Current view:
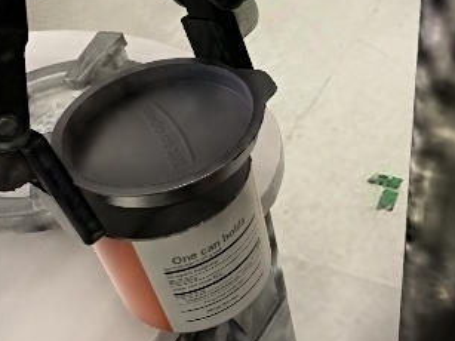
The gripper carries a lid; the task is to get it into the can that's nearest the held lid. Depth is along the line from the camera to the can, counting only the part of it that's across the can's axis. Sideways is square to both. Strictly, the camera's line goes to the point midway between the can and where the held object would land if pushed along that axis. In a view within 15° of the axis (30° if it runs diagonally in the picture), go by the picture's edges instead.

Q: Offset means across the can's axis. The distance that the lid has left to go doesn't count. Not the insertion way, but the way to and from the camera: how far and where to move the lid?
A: 9.8 mm farther from the camera
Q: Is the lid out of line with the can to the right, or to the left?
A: right
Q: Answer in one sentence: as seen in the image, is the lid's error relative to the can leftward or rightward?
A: Its error is rightward.
